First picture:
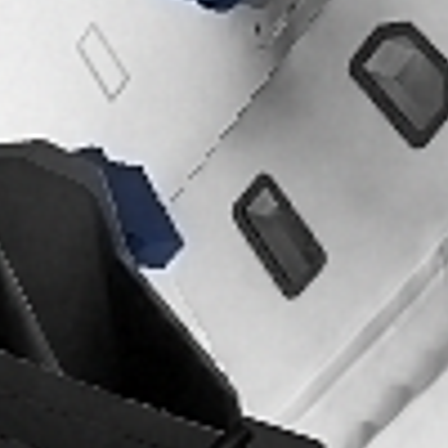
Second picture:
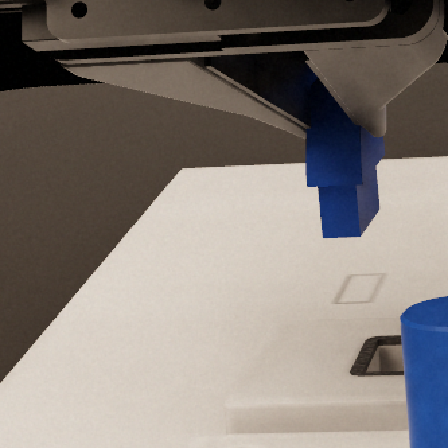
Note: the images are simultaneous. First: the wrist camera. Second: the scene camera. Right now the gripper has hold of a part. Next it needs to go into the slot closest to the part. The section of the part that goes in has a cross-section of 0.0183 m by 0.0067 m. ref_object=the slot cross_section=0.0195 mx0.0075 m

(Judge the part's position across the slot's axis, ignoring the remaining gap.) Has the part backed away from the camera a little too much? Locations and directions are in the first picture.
Yes

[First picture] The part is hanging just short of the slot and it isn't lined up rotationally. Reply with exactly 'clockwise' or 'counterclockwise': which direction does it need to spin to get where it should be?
counterclockwise
